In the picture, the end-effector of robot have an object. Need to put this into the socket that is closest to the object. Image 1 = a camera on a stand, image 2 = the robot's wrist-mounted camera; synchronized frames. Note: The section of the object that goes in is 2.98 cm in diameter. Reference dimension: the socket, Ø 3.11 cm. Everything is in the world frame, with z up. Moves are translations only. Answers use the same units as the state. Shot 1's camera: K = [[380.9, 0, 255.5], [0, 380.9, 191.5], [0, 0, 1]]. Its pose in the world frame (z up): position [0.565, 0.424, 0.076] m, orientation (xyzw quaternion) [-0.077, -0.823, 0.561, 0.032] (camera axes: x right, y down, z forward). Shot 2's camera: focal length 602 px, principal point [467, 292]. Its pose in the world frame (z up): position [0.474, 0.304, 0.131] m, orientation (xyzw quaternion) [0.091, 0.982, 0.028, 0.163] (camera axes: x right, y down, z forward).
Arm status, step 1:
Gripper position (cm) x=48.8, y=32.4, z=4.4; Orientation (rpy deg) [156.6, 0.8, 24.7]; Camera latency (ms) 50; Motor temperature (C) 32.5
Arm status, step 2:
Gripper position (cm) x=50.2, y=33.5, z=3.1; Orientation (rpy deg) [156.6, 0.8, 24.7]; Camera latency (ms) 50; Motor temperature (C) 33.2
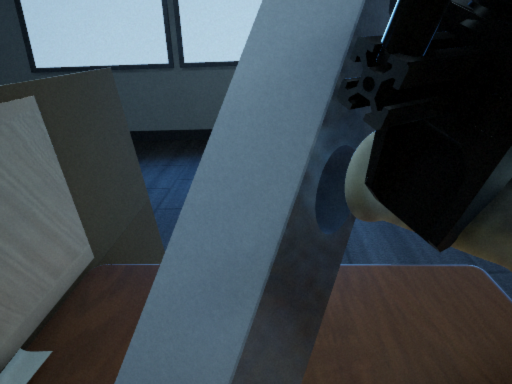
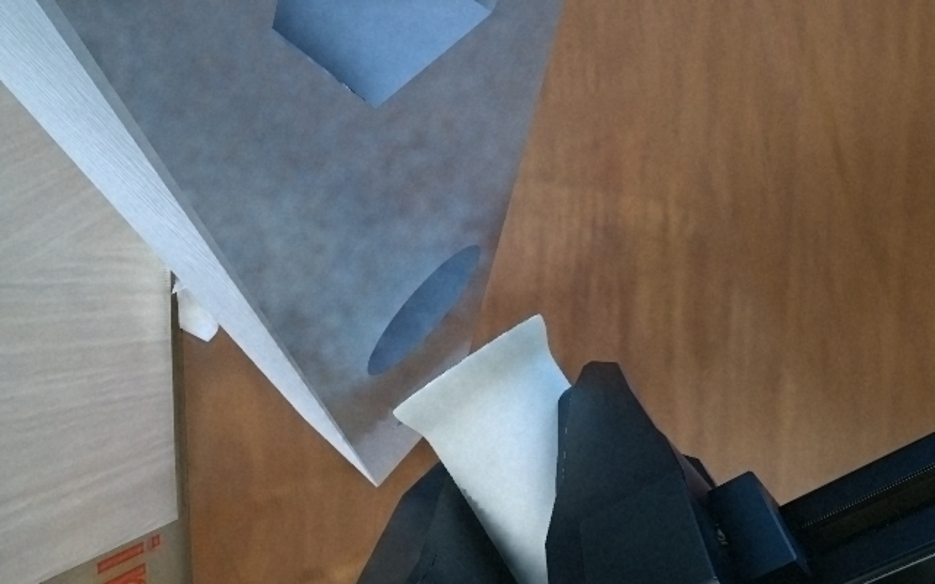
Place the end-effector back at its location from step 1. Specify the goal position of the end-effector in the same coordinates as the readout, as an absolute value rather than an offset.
x=48.8, y=32.4, z=4.4

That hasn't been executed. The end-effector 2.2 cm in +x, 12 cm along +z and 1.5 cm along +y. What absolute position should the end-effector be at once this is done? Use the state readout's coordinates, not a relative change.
x=52.4, y=35.0, z=15.1
